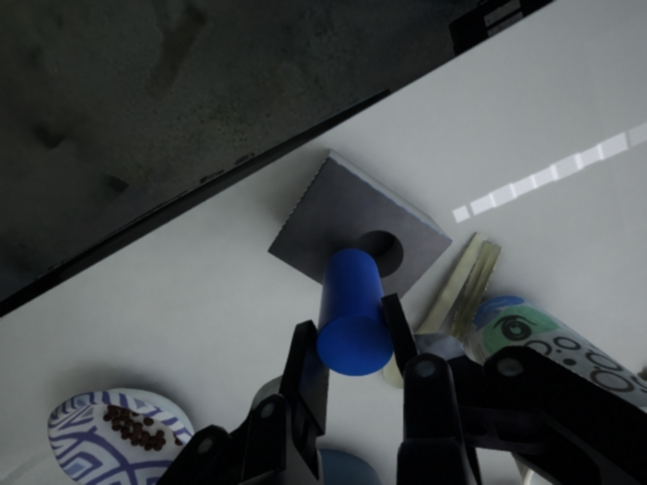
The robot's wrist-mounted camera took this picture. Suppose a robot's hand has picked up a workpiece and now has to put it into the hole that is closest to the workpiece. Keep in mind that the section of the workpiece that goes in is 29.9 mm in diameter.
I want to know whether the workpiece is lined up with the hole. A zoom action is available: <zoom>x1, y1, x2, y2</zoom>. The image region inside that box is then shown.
<zoom>210, 200, 410, 400</zoom>
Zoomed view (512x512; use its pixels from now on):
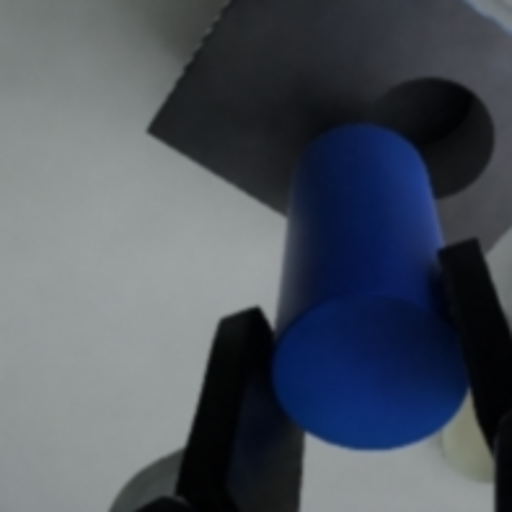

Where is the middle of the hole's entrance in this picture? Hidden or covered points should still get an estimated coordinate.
(426, 141)

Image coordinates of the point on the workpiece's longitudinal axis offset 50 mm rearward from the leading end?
(366, 336)

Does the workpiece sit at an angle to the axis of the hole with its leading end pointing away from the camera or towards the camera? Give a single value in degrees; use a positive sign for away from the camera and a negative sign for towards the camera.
-1.5

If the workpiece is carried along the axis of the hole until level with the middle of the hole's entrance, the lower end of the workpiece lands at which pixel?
(358, 163)

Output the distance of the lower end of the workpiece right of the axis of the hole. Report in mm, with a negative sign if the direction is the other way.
-16

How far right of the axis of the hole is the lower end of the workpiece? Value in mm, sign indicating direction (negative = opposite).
-16

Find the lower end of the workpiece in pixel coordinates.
(359, 185)

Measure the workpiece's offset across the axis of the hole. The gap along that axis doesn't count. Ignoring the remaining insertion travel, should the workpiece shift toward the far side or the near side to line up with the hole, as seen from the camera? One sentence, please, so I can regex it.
It should shift toward the near side.

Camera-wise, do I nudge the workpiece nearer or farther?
nearer

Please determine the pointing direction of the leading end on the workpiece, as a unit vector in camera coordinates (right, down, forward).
[0.06, -0.39, 0.92]
